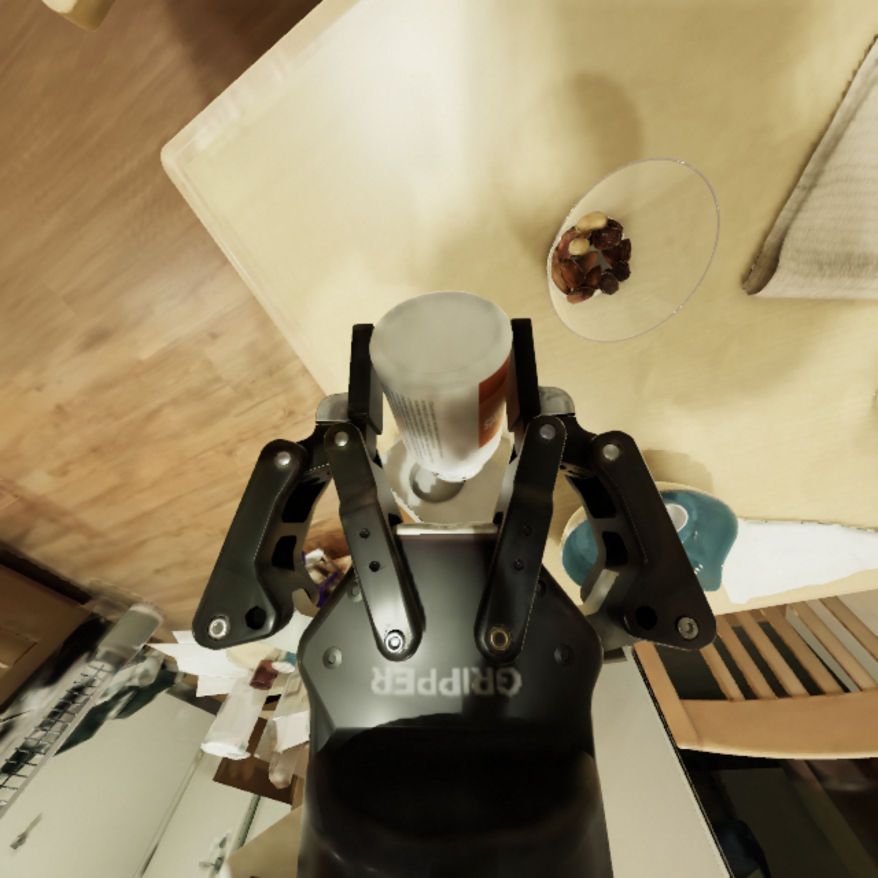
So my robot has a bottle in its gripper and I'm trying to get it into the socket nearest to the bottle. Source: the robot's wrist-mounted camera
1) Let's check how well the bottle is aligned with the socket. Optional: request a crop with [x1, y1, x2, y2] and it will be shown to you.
[350, 320, 650, 620]
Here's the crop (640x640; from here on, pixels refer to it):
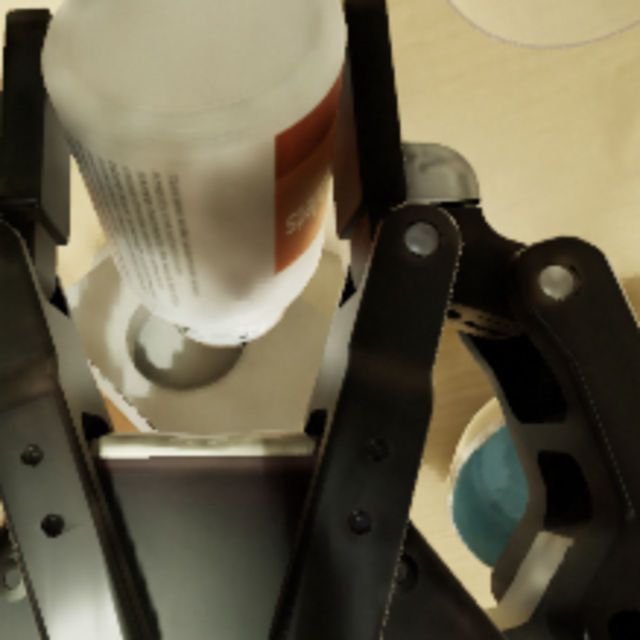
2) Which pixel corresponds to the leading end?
[224, 288]
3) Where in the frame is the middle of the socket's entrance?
[185, 333]
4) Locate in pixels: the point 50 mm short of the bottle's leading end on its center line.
[208, 169]
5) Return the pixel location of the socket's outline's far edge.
[176, 283]
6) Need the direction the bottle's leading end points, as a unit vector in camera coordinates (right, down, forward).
[0.11, 0.55, 0.83]
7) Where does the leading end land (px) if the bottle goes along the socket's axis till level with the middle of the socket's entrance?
[232, 351]
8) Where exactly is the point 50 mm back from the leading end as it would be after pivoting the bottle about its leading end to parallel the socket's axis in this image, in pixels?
[207, 165]
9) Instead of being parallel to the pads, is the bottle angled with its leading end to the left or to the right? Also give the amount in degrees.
right, 4°
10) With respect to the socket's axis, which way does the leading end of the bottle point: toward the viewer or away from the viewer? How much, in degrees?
away, 1°
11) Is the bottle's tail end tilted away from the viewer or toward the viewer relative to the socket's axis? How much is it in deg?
toward, 1°
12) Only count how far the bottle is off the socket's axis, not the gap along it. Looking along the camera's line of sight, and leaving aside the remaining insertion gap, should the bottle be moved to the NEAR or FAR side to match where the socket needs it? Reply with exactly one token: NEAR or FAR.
FAR
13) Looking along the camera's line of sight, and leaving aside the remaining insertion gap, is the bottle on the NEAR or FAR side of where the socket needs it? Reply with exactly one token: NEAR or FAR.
NEAR
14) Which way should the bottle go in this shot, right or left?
It should go left.
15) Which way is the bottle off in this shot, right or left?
It's off to the right.
